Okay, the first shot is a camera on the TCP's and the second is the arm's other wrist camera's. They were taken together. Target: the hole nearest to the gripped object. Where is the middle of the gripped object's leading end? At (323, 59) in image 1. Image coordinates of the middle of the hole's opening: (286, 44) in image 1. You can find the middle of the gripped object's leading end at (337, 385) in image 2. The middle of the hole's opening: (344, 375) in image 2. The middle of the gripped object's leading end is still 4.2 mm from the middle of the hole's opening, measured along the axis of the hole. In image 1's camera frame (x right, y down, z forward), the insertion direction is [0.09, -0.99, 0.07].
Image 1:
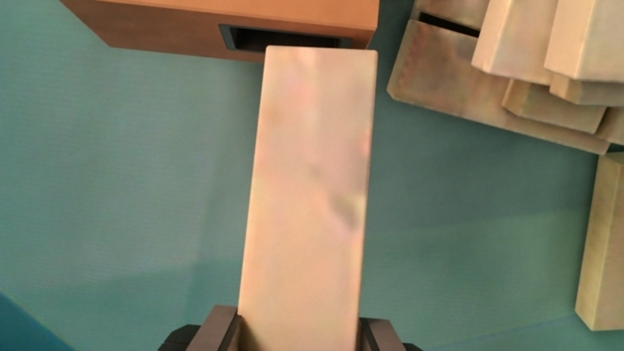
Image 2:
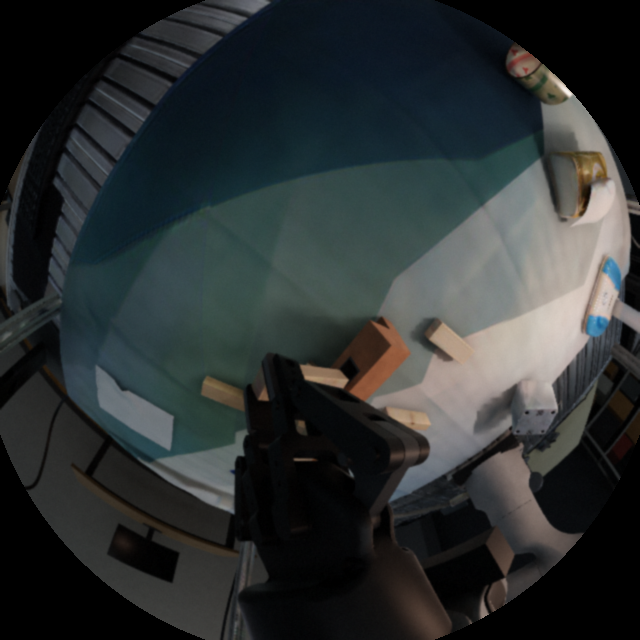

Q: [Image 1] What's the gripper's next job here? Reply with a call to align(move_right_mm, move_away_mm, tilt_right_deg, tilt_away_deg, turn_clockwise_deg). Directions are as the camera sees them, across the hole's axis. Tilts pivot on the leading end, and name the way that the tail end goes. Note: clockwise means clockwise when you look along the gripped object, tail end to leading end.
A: align(-9.3, 4.5, 0, 5, 9)
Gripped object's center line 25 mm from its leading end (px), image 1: (314, 164)
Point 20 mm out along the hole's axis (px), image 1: (278, 125)
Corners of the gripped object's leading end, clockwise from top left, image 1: (265, 43), (378, 49), (376, 73), (276, 68)
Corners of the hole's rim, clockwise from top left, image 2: (349, 358), (357, 371), (339, 391), (332, 378)
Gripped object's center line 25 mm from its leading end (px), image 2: (316, 384)
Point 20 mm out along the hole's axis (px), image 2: (327, 372)
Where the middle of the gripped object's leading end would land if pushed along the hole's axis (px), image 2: (340, 386)
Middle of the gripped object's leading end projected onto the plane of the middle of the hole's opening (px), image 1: (325, 42)

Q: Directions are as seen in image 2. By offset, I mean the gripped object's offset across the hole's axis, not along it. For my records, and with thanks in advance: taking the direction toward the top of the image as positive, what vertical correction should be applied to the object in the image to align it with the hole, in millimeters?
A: +9.9 mm

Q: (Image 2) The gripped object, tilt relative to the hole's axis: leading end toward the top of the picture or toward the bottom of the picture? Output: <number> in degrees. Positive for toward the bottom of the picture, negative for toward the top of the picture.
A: -3

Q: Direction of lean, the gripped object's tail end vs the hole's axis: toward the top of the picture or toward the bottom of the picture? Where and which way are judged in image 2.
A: Down
